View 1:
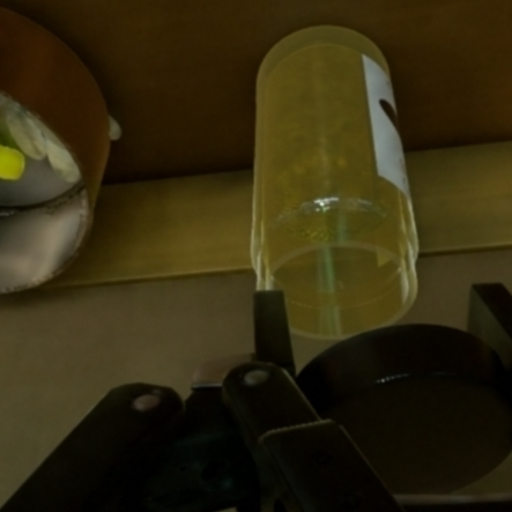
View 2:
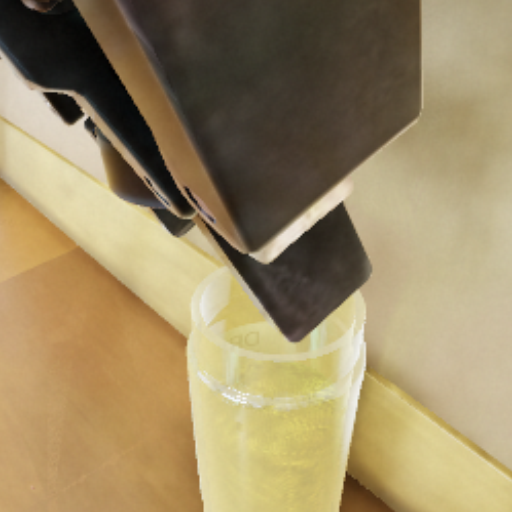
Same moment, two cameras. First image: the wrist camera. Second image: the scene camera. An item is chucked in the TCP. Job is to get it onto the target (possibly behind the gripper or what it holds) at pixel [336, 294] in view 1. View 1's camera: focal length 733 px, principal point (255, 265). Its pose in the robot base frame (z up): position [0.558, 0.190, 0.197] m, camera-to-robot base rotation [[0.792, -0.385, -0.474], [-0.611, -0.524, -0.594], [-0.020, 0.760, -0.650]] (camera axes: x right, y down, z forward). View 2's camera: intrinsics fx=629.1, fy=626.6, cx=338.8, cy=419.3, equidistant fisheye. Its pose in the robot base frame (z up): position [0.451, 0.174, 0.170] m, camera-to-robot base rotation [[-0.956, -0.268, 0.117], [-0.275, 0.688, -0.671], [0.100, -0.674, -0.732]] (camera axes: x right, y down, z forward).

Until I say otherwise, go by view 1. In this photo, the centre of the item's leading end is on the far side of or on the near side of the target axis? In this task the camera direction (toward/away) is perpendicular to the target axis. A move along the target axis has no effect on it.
near side
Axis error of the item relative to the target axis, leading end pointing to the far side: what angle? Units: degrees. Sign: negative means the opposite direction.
+6
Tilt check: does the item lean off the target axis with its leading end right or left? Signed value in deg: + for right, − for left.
-6
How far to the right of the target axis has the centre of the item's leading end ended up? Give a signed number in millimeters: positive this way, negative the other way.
+11
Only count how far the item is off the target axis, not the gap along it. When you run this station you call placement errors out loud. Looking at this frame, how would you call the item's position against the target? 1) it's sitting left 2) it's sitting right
2
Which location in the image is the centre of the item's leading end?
(394, 396)
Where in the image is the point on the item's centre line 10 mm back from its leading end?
(405, 438)
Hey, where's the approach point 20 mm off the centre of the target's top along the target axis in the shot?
(341, 364)
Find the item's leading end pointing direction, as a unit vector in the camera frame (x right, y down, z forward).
[-0.06, -0.68, 0.73]
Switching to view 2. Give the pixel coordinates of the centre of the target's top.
(278, 303)
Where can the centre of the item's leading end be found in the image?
(220, 156)
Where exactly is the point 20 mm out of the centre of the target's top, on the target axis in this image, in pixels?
(282, 224)
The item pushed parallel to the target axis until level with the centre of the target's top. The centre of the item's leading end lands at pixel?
(221, 293)
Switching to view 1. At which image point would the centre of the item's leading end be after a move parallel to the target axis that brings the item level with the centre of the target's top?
(379, 270)
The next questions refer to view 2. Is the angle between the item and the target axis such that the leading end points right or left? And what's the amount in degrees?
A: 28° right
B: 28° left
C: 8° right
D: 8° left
C
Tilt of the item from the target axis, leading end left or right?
right
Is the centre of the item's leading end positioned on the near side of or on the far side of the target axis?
far side
